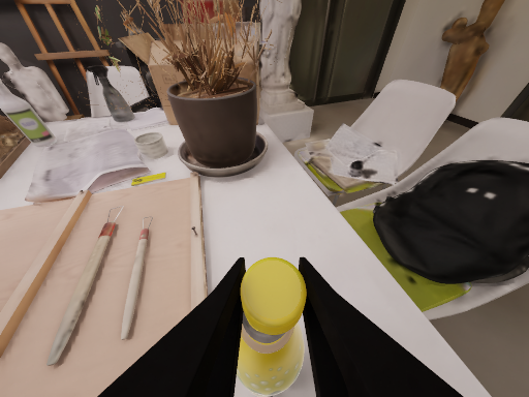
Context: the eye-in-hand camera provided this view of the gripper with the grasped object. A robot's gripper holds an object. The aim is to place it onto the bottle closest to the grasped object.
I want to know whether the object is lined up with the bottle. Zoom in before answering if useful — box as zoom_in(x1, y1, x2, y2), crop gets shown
zoom_in(210, 240, 340, 370)
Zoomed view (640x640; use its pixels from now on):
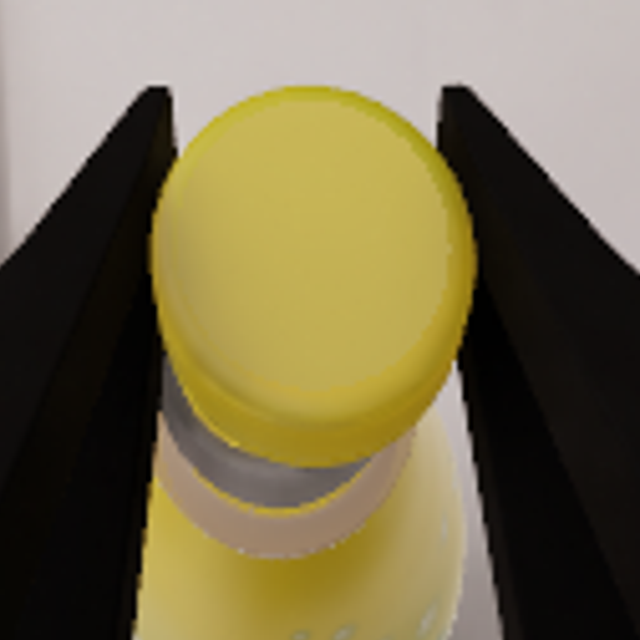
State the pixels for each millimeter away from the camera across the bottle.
10.6
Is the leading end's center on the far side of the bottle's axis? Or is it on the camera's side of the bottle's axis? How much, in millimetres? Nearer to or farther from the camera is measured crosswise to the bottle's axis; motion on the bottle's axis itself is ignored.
far side, 3.5 mm
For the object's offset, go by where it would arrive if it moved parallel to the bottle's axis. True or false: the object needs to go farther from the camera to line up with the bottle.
False
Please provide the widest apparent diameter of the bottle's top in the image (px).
273 px
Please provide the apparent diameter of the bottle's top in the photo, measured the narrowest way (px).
245 px
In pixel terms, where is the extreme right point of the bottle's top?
(401, 337)
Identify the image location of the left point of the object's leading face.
(161, 282)
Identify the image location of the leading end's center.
(309, 287)
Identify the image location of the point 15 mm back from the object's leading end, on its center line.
(311, 241)
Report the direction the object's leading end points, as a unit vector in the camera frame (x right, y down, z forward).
[0.02, 0.67, 0.74]
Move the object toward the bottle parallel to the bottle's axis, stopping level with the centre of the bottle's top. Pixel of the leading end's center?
(309, 298)
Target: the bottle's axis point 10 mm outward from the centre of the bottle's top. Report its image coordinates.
(276, 298)
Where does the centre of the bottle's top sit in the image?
(277, 332)
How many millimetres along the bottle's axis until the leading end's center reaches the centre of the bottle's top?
3.2 mm
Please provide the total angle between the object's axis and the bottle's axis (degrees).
4°
